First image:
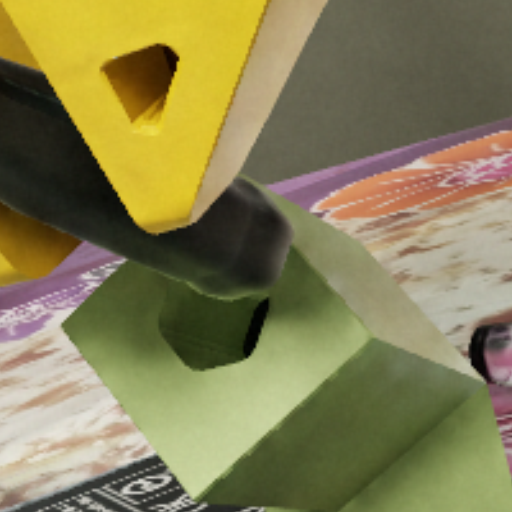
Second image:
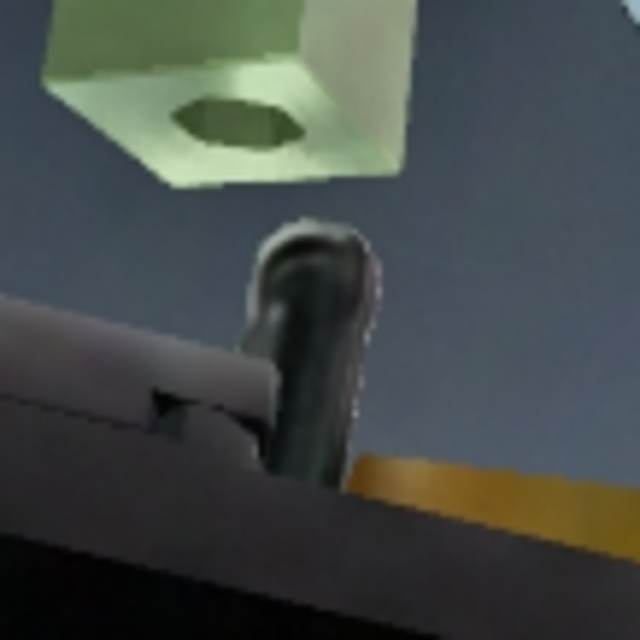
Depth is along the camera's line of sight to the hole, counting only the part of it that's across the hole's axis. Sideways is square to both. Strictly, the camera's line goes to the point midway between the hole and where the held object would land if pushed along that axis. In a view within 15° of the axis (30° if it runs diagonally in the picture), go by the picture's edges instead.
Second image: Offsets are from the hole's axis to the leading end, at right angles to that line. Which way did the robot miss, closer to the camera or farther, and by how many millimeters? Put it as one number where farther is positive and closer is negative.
-2 mm

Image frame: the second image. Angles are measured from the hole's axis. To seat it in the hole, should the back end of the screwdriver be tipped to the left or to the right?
right

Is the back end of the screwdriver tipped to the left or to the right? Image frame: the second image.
left

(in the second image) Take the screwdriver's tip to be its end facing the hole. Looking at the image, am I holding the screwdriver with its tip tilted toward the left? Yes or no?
No

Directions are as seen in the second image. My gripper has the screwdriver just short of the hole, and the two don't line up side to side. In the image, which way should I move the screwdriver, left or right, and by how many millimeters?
Left, 8 mm

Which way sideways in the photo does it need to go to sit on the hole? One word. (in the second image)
left

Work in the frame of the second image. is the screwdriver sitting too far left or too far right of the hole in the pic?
too far right

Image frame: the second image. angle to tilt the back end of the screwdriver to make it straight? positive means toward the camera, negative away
-6°

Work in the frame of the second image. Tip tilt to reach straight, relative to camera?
6° toward the camera.
